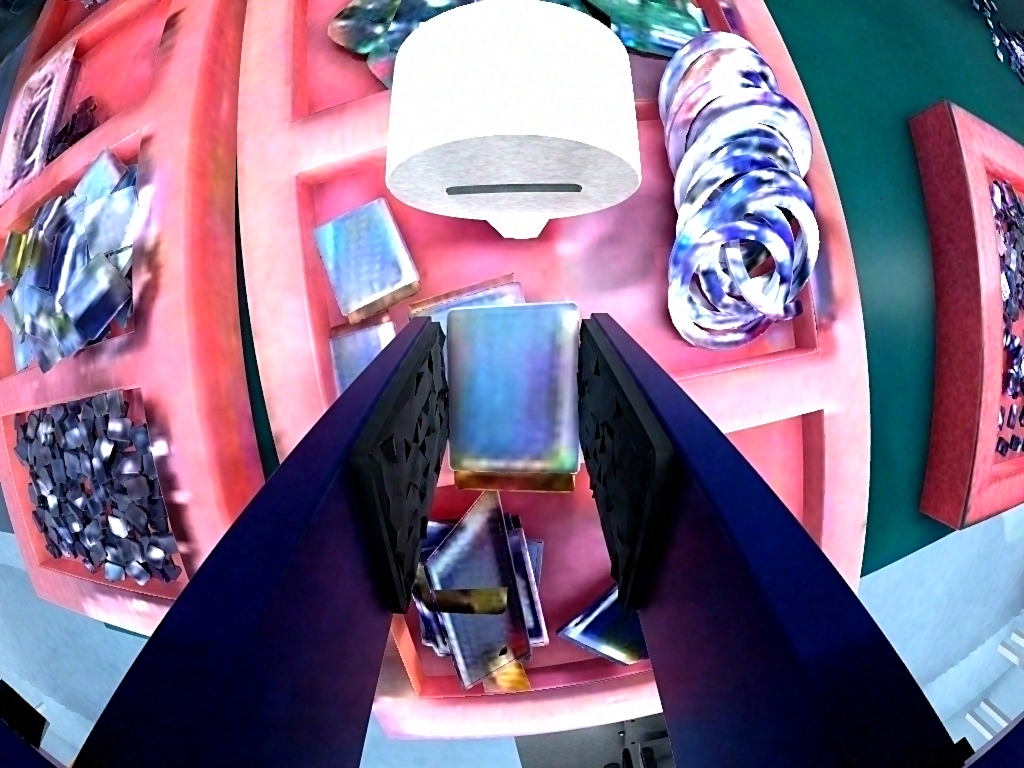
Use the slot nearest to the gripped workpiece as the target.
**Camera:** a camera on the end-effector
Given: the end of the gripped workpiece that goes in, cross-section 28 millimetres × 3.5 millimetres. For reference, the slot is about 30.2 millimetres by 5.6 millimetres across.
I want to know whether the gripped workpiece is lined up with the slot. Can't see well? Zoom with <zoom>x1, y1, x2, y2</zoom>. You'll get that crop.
<zoom>260, 120, 750, 610</zoom>
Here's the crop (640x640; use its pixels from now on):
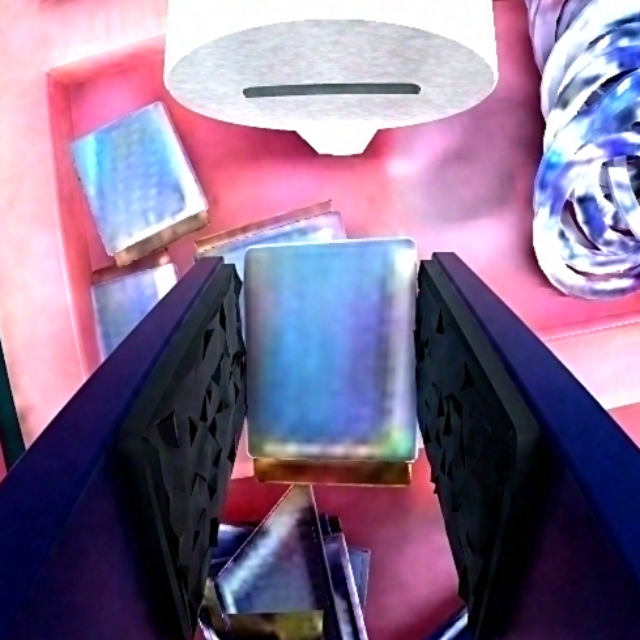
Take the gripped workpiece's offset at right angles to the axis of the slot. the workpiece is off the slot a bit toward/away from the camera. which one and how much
toward, 3 mm
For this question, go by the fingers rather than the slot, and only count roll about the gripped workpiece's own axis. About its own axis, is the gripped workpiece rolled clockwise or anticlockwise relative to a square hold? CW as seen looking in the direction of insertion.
Anticlockwise
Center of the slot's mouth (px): (331, 89)
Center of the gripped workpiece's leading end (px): (331, 237)
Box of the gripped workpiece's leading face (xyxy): [247, 235, 416, 240]
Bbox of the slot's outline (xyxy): [243, 82, 420, 97]
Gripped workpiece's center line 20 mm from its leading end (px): (332, 363)
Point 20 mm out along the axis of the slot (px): (332, 203)
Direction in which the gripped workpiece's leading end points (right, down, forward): [-0.01, -1.00, -0.09]
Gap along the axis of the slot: 26 mm
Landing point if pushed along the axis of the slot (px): (329, 83)
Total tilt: 0°
